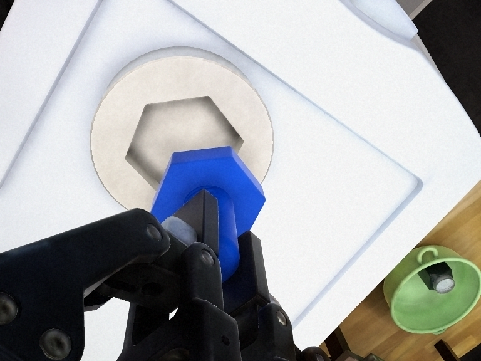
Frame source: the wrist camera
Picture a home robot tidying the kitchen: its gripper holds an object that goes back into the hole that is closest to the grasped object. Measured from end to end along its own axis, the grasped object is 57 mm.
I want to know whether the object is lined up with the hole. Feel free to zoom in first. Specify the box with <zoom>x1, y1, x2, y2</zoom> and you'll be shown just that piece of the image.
<zoom>80, 50, 330, 300</zoom>
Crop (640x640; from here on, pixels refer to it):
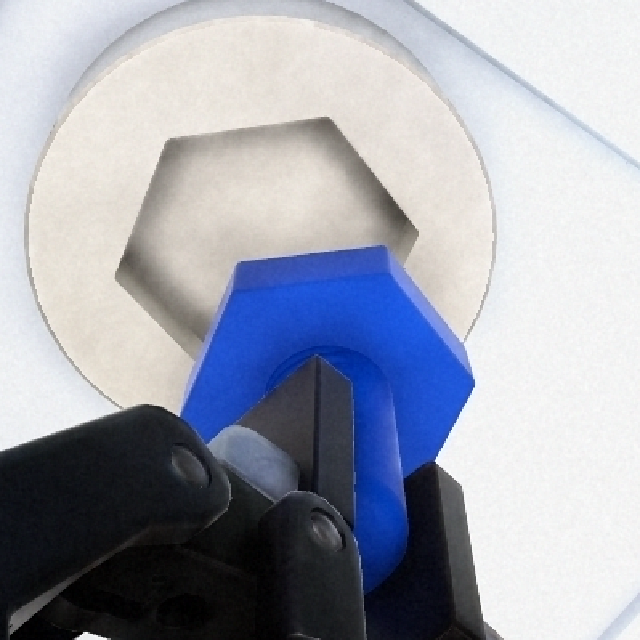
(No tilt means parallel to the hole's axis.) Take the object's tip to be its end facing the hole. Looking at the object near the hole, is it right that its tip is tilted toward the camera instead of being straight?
No
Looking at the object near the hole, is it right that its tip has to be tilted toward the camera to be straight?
Yes
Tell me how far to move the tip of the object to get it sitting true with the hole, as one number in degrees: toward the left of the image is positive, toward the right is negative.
4°
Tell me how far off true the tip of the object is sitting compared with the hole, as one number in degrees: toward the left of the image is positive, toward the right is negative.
-4°
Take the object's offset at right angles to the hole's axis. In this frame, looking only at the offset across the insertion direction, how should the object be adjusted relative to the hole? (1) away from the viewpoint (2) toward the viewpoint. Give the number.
2
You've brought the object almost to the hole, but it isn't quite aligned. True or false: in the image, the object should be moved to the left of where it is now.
True
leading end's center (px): (327,365)
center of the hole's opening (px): (268,255)
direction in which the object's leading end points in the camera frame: [-0.08, -0.43, 0.90]
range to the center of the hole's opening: 21.2 cm
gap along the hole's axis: 0.016 m
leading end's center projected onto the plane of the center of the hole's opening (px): (320,326)
